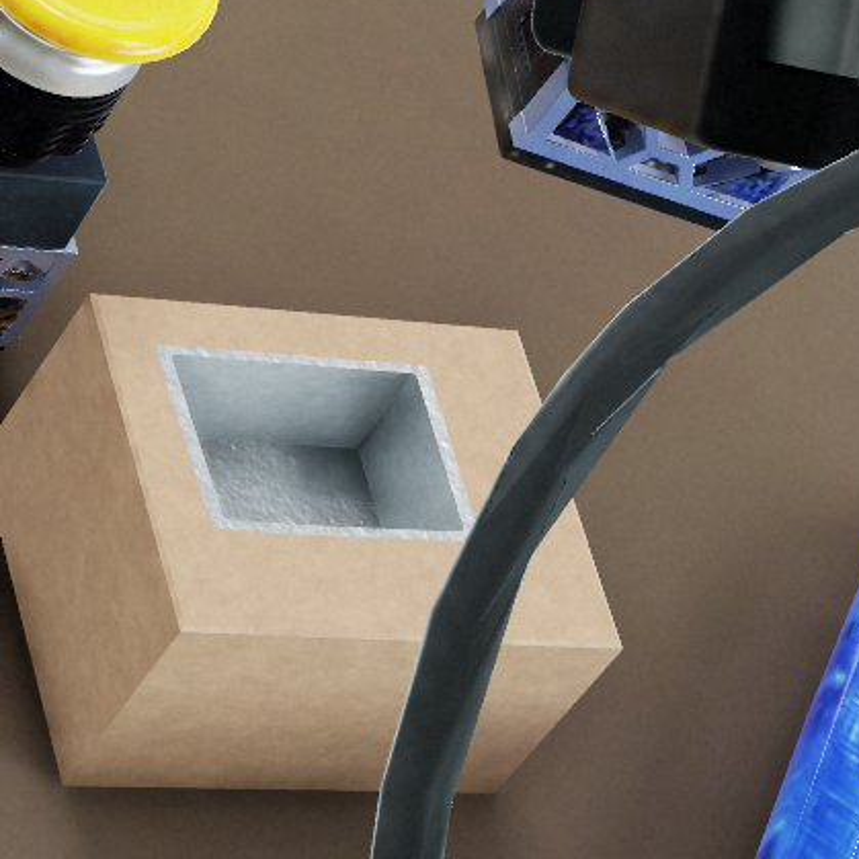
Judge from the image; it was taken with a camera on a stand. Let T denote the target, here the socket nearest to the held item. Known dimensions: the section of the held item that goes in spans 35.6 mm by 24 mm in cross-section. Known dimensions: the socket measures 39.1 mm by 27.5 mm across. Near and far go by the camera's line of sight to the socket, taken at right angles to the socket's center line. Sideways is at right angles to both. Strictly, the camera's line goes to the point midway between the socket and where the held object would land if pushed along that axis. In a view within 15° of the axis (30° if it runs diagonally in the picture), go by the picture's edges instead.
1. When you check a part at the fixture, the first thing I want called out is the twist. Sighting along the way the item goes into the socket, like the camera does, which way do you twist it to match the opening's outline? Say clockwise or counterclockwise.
counterclockwise

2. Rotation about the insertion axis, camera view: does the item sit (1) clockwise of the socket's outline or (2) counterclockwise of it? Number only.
1

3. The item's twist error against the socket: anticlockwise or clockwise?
The twist error is clockwise.

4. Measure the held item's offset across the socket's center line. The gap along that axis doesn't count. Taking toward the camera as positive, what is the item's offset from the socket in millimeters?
37 mm

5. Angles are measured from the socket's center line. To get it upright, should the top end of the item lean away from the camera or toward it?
toward

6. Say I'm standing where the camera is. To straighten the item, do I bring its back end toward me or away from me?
Toward

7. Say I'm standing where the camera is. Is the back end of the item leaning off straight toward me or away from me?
Away

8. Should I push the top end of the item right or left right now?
Left

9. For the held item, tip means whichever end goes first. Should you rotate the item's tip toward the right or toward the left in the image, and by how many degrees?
Toward the right, 2.2°
